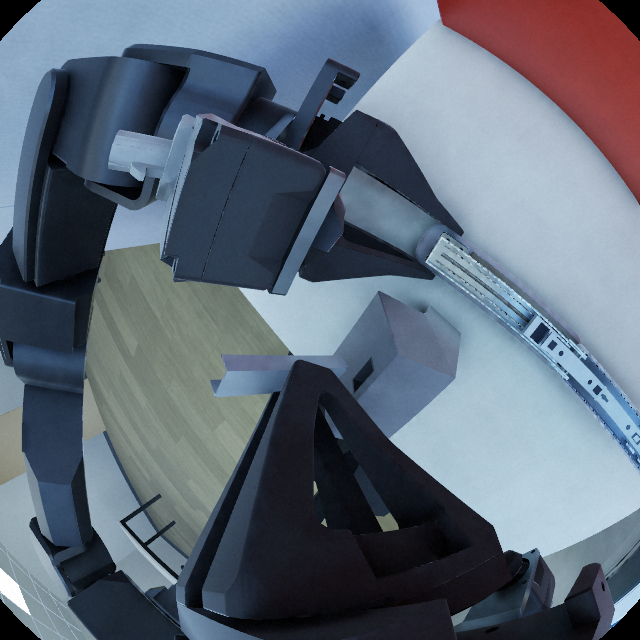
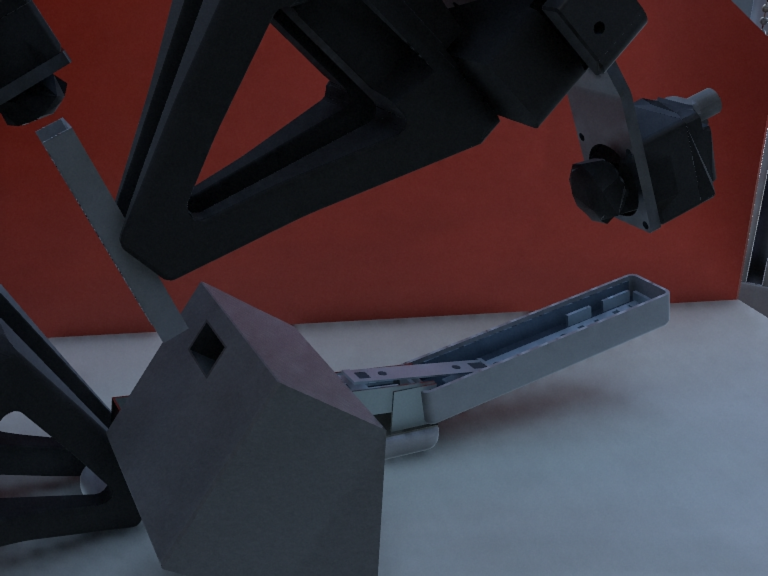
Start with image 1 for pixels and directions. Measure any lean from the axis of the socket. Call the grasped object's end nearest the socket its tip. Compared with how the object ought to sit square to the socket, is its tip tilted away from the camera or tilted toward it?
Away from the camera
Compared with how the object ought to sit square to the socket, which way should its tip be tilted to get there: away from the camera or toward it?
Toward it
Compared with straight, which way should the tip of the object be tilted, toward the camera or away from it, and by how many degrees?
Toward the camera, 28°
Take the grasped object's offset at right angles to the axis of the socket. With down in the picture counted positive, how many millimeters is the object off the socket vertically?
2.4 mm
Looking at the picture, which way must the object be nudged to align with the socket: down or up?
Up
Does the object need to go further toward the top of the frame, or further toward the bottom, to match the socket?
Further toward the top
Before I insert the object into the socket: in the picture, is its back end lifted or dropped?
Dropped
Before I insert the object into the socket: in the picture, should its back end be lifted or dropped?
Lifted
